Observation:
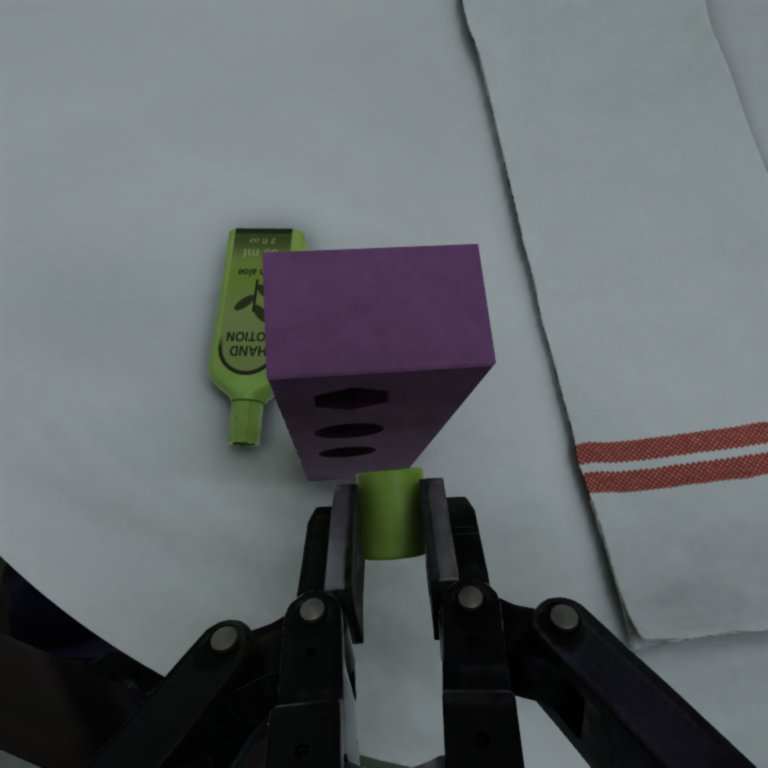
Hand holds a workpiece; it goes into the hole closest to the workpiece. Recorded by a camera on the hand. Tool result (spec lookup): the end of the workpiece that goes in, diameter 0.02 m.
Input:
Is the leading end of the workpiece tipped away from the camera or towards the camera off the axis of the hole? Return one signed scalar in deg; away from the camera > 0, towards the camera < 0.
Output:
-6
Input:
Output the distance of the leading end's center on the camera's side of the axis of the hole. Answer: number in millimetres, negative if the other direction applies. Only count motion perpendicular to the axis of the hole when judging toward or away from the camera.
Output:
2.0
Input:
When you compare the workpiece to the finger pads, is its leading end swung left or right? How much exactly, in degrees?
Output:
1° left
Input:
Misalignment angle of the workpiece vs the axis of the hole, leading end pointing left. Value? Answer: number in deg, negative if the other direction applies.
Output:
1
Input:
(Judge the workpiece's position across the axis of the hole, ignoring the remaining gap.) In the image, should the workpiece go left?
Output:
Yes
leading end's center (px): (389, 470)
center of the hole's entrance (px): (349, 431)
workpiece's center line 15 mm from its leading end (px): (394, 522)
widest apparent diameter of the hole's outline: 70 px
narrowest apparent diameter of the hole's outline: 14 px
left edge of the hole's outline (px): (314, 434)
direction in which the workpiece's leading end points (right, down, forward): [-0.10, -0.98, 0.18]
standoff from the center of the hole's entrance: 13.0 mm
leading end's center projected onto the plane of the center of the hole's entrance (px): (385, 426)
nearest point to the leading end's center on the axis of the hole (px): (352, 474)
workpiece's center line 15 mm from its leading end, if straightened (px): (394, 523)
